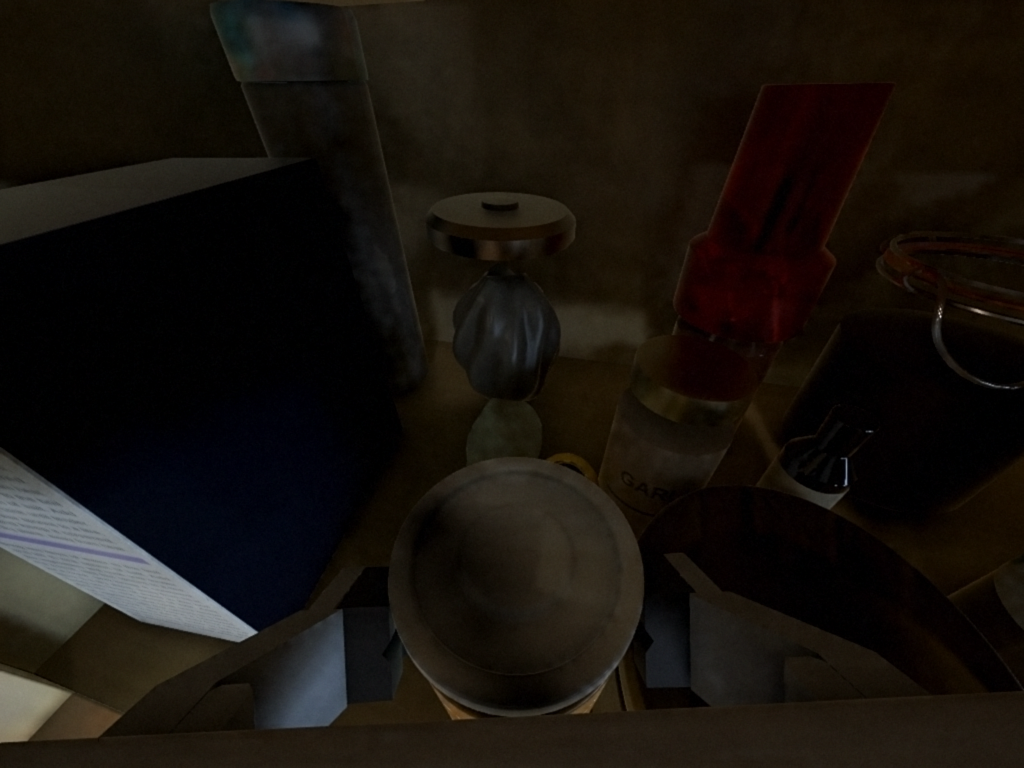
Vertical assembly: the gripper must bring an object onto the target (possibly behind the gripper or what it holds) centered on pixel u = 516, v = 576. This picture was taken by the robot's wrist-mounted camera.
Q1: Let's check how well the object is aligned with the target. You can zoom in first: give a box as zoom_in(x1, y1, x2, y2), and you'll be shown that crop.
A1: zoom_in(280, 258, 790, 768)
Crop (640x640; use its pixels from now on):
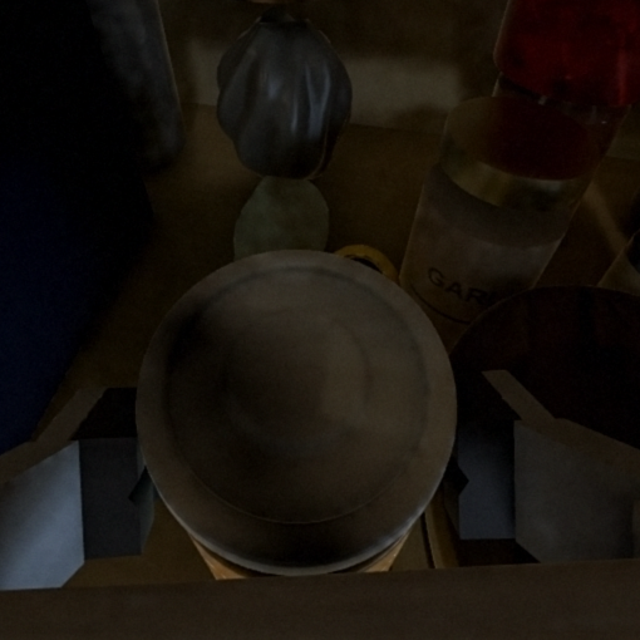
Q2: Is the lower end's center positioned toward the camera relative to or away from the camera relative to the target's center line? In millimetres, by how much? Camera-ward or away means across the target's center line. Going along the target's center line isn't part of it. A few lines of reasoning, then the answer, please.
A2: Lower end at (295, 378), target at (297, 399)
Gap along the axis ≈ 7.4 mm
Pushed straight on, it lands at (296, 398)
Its miss has a component of 1.1 px away from the camera
Scale that way ≈ 5.98 px/mm
Offset = 1.1 / 5.98 = 0.2 mm
Final answer: away, 0.2 mm
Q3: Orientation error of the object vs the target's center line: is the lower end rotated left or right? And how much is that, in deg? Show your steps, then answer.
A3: Lower end at (295, 378)
10 mm back along its center line: (295, 343)
If it were straight, that would be at (295, 347)
The difference has a component of 0.3 px right
At about 6.64 px/mm, that's 0.3 / 6.64 = 0.0 mm
Its back end leans asin(0.0 / 10) = 0° that way
Final answer: 0°
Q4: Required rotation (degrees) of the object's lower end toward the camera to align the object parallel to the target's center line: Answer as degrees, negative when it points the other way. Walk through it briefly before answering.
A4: If it were straight, the object would be seen about 25° from end-on
It's seen about 29° from end-on
Its back end leans 29 - 25 = 4° away from the camera, so its lower end points toward the camera
Final answer: -4
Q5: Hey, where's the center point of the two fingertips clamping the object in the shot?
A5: (295, 412)
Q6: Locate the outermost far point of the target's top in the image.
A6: (294, 281)
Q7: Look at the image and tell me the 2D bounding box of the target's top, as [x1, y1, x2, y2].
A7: [157, 282, 440, 587]
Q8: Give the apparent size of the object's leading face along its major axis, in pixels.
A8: 314 px
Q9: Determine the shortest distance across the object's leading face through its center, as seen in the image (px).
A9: 309 px
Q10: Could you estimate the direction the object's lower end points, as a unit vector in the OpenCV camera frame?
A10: [0.01, 0.81, 0.58]
